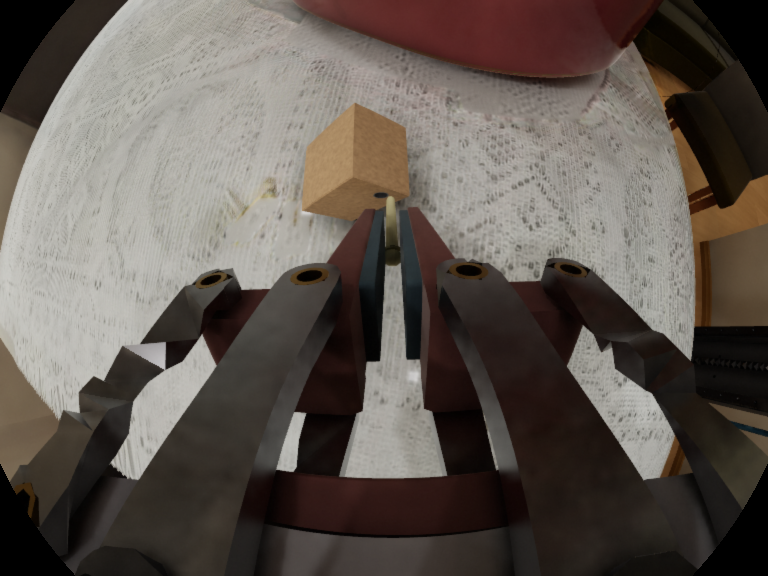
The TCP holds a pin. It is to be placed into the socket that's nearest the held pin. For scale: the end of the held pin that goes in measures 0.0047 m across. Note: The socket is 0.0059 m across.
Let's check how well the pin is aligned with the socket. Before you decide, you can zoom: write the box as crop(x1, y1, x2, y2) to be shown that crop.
crop(340, 160, 470, 290)
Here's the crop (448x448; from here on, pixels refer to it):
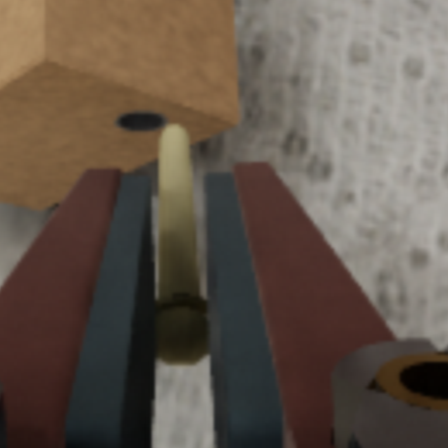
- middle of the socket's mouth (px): (141, 121)
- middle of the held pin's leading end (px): (174, 129)
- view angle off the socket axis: 66 degrees

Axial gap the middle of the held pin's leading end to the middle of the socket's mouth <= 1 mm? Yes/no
no
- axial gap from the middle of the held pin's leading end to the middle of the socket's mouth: 3.8 mm
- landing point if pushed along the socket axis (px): (173, 101)

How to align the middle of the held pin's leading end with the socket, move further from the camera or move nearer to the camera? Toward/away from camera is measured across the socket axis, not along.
further

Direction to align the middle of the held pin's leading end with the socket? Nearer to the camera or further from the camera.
further

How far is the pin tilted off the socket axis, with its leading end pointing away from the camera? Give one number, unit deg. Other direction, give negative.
8

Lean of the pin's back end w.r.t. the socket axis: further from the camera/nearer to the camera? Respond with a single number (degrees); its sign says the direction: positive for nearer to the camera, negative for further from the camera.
8
